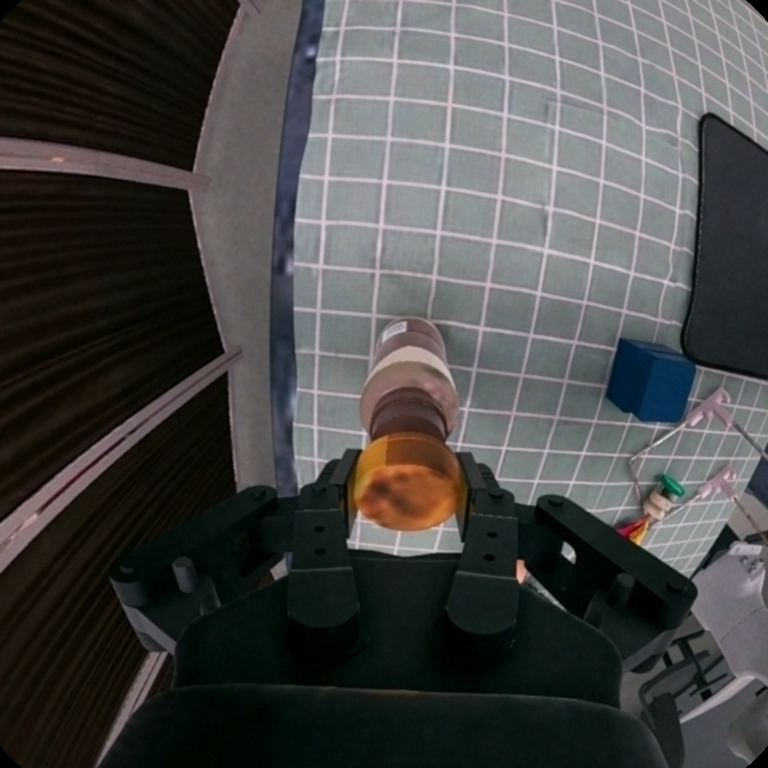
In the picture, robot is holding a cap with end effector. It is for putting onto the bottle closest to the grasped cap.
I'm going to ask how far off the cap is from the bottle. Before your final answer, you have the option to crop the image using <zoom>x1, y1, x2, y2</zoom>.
<zoom>340, 360, 560, 580</zoom>
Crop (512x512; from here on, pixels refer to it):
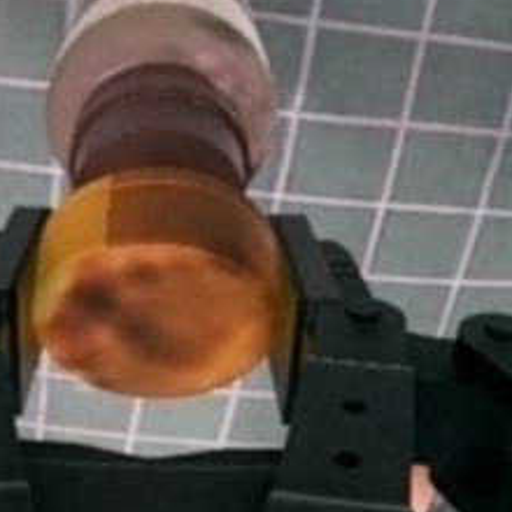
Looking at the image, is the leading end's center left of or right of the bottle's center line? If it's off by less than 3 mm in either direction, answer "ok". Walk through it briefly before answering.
Leading end at (158, 258), bottle at (158, 207)
Gap along the axis ≈ 22.5 mm
Pushed straight on, it lands at (159, 191)
Its miss has a component of 0.8 px right
Scale that way ≈ 5.19 px/mm
Offset = 0.8 / 5.19 = 0.2 mm
Answer: ok
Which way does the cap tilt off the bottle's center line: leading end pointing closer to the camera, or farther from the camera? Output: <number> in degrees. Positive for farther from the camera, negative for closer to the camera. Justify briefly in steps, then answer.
Leading end at (158, 258)
10 mm back along its center line: (157, 301)
If it were straight, that would be at (158, 293)
The difference has a component of 8.8 px farther from the camera
At about 4.92 px/mm, that's 8.8 / 4.92 = 1.8 mm
Its back end leans asin(1.8 / 10) = 10° that way, so its leading end points closer to the camera
Answer: -10
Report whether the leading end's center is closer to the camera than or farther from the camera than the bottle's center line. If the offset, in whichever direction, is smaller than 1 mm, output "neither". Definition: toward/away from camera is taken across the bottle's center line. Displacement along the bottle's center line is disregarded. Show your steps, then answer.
Leading end at (158, 258), bottle at (158, 207)
Gap along the axis ≈ 22.5 mm
Pushed straight on, it lands at (159, 191)
Its miss has a component of 16.0 px closer to the camera
Scale that way ≈ 4.44 px/mm
Offset = 16.0 / 4.44 = 3.6 mm
Answer: Closer
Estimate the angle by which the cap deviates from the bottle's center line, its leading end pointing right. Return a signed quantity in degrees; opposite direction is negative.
1
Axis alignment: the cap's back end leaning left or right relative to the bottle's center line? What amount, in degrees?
Left, 1°
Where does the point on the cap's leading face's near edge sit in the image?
(159, 167)
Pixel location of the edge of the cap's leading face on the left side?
(42, 254)
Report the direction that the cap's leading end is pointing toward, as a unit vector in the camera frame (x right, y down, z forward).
[0.07, -0.52, 0.85]
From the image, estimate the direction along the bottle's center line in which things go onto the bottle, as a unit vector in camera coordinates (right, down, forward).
[0.06, -0.36, 0.93]
